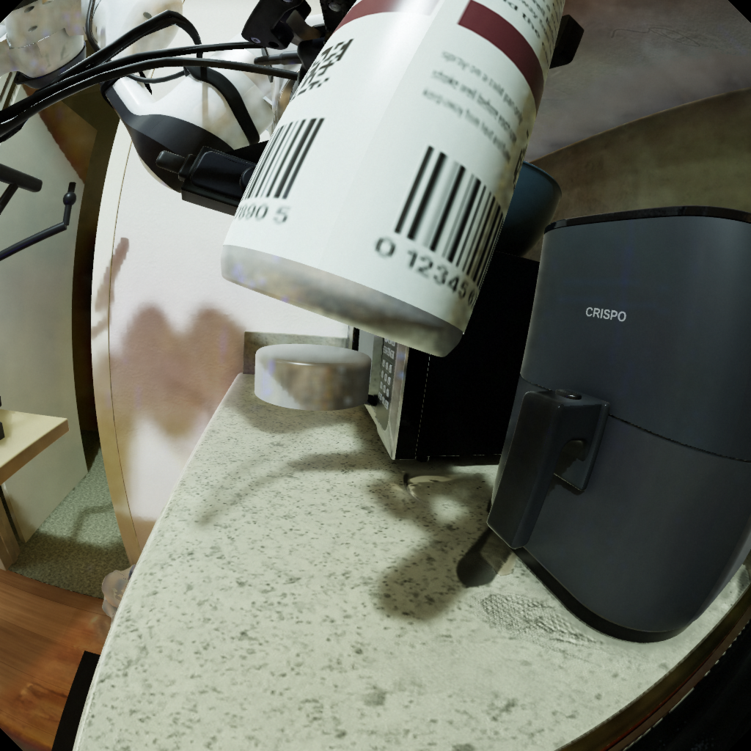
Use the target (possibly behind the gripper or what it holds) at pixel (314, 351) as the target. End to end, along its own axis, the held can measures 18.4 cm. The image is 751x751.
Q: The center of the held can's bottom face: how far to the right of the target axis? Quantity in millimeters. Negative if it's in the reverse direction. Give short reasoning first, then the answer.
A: Lower end at (333, 315), target at (314, 351)
Gap along the axis ≈ 8.5 mm
Pushed straight on, it lands at (330, 355)
Its miss has a component of 16.4 px to the right
Scale that way ≈ 4.57 px/mm
Offset = 16.4 / 4.57 = 3.6 mm
Answer: 3.6
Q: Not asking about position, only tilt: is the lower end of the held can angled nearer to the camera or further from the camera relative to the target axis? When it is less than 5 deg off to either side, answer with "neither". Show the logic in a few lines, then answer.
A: If it were straight, the held can would be seen about 87° from end-on
It's seen about 89° from end-on
Its upper end leans 89 - 87 = 2° further from the camera, so its lower end points nearer to the camera
Answer: neither
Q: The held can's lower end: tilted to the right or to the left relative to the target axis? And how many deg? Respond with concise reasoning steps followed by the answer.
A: Lower end at (333, 315)
50 mm back along its center line: (413, 119)
If it were straight, that would be at (360, 102)
The difference has a component of 56.2 px to the right
At about 4.39 px/mm, that's 56.2 / 4.39 = 12.8 mm
Its upper end leans asin(12.8 / 50) = 15° that way, so its lower end points to the left
Answer: Left, 15 deg
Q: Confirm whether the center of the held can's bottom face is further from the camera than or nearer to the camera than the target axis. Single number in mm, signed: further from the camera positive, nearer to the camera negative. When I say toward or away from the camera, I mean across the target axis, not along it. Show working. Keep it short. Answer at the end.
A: Lower end at (333, 315), target at (314, 351)
Gap along the axis ≈ 8.5 mm
Pushed straight on, it lands at (330, 355)
Its miss has a component of 2.5 px nearer to the camera
Scale that way ≈ 0.73 px/mm
Offset = 2.5 / 0.73 = 3.4 mm
Answer: -3.4
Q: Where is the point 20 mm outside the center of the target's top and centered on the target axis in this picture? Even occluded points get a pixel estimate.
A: (322, 261)
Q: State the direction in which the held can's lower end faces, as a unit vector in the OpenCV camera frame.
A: [-0.35, 0.93, 0.14]
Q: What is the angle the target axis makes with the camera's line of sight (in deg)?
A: 81 deg
